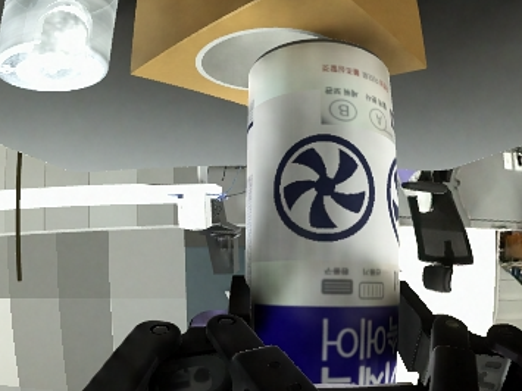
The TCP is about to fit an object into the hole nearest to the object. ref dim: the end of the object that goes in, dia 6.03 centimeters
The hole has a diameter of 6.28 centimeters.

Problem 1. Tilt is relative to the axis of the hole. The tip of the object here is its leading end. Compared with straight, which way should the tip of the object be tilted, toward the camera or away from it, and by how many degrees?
Toward the camera, 6°
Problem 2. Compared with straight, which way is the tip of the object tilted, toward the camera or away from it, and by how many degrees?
Away from the camera, 6°
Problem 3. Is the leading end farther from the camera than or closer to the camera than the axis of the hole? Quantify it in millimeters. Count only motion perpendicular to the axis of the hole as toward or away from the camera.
Closer, 1.3 mm
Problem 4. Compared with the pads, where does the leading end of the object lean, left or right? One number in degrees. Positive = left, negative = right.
+1
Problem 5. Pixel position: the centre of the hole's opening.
[273, 64]
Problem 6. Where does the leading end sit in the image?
[318, 74]
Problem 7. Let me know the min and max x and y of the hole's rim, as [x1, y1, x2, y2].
[201, 31, 344, 89]
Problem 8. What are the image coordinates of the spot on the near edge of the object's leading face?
[321, 37]
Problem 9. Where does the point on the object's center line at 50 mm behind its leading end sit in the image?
[321, 183]
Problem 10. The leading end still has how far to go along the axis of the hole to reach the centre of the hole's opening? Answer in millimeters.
5.9 mm
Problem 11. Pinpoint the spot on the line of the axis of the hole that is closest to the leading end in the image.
[273, 76]
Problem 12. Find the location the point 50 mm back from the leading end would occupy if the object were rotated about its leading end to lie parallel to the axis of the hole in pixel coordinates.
[322, 185]
